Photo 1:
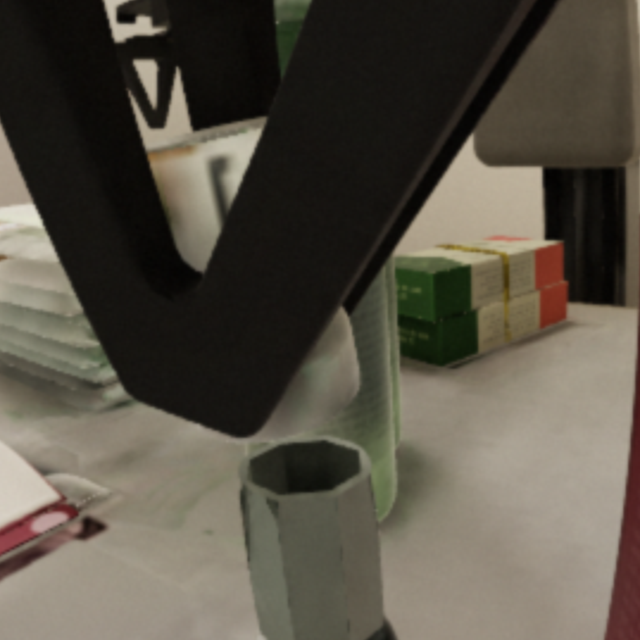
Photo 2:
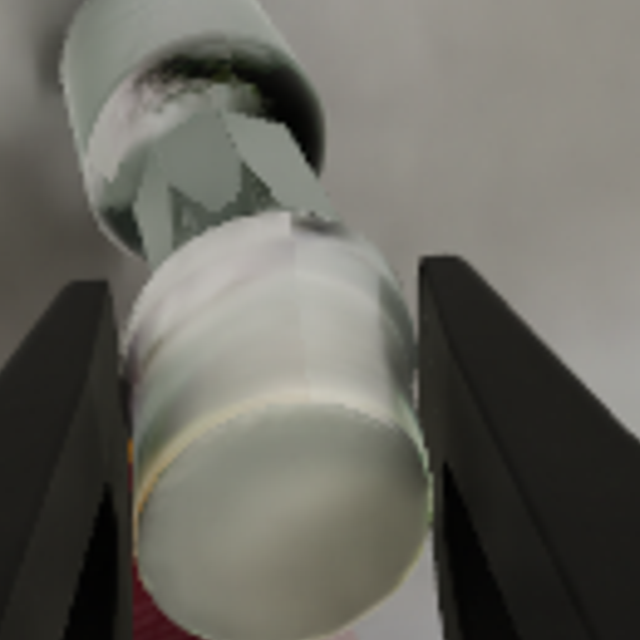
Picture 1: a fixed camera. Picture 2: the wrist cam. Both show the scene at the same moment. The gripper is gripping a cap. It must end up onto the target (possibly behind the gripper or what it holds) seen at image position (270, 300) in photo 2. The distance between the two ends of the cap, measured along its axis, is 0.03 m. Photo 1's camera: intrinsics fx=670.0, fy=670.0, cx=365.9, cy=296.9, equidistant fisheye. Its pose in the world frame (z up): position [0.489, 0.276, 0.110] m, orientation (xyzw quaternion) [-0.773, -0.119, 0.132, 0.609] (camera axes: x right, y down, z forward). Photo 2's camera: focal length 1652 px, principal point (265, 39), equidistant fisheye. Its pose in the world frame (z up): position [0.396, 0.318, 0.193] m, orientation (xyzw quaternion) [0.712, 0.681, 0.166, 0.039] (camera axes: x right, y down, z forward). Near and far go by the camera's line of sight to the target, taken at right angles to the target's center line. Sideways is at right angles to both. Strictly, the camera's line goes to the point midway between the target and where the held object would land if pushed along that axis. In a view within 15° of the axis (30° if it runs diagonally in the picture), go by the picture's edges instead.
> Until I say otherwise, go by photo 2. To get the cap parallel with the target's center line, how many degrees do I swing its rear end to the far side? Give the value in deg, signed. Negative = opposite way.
+7

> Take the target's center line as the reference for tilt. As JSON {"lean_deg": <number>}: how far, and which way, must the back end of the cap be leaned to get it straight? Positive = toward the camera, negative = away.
{"lean_deg": -7}

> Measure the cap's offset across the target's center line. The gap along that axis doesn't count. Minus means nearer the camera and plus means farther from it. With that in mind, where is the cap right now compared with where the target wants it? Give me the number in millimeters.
-2.4 mm

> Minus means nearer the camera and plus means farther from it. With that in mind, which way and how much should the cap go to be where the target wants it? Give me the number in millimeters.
+2.4 mm

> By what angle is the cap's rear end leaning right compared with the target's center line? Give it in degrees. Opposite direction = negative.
-6

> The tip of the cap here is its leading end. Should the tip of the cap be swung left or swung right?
It should be swung left.
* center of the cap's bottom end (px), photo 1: (273, 394)
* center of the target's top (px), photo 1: (303, 465)
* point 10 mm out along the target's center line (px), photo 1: (295, 388)
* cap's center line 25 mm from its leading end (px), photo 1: (220, 175)
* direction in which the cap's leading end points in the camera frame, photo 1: [0.17, 0.93, 0.33]
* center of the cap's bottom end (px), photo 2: (264, 339)
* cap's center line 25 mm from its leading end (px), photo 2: (279, 496)
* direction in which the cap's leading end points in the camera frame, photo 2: [-0.04, -0.22, 0.97]
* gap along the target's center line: 10.0 mm
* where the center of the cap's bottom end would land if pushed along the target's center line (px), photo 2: (241, 284)
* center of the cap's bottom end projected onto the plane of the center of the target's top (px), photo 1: (282, 472)

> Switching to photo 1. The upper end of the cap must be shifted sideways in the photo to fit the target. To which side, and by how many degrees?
Right, 8°

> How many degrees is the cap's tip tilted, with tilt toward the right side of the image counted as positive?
8°
